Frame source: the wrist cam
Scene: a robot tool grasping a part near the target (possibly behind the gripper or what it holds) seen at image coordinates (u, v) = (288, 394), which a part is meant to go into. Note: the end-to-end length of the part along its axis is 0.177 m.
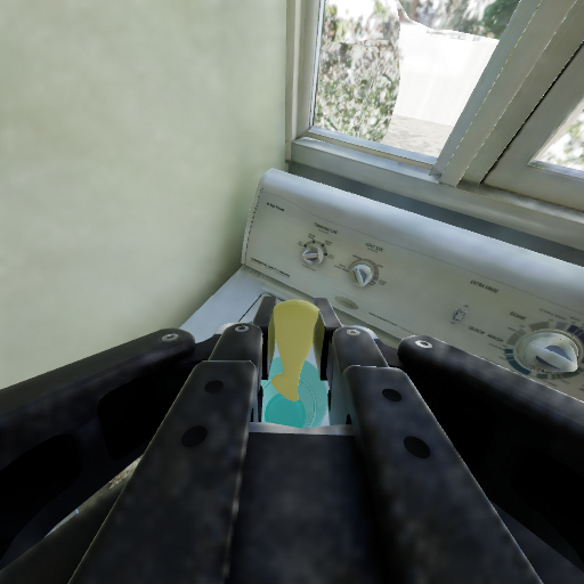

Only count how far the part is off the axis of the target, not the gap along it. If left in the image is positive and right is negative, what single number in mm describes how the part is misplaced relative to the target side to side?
-4.9 mm

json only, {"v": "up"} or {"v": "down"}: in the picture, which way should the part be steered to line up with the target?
{"v": "up"}

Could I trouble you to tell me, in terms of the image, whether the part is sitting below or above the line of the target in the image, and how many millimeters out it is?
Below, 7.5 mm
